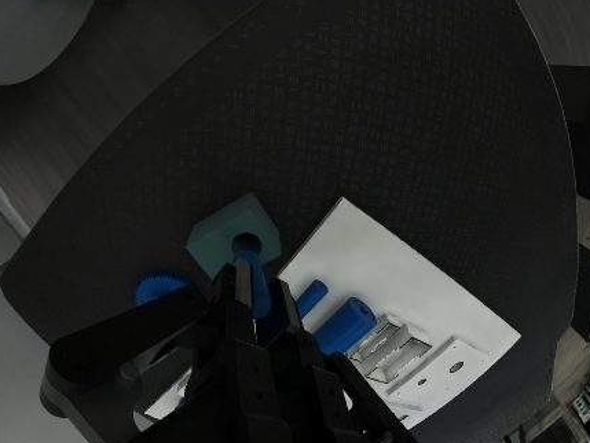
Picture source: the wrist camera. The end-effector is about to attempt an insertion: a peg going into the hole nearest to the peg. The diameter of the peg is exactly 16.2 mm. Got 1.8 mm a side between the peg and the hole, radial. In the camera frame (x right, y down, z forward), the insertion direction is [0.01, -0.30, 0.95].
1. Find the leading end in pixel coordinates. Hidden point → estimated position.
(245, 261)
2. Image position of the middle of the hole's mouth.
(246, 246)
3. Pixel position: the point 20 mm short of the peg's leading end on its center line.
(248, 276)
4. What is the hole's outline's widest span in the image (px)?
31 px
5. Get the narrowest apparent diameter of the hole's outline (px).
27 px
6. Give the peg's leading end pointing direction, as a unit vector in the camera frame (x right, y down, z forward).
[-0.12, -0.19, 0.97]
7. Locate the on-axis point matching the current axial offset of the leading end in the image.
(245, 255)
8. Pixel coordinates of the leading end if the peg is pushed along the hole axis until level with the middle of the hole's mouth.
(246, 251)
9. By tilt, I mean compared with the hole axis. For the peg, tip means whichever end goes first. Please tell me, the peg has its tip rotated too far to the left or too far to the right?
Too far to the left.
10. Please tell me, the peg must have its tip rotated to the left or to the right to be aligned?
To the right.
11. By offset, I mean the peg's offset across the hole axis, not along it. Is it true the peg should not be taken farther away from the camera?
Yes
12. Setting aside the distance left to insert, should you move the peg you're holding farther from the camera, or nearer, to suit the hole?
Nearer
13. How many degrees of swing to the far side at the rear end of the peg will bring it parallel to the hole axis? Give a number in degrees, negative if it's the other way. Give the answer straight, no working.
7
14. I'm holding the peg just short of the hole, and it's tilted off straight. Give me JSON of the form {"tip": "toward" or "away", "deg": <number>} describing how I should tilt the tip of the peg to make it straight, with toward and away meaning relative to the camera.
{"tip": "toward", "deg": 7}
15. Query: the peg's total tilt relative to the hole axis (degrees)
10°
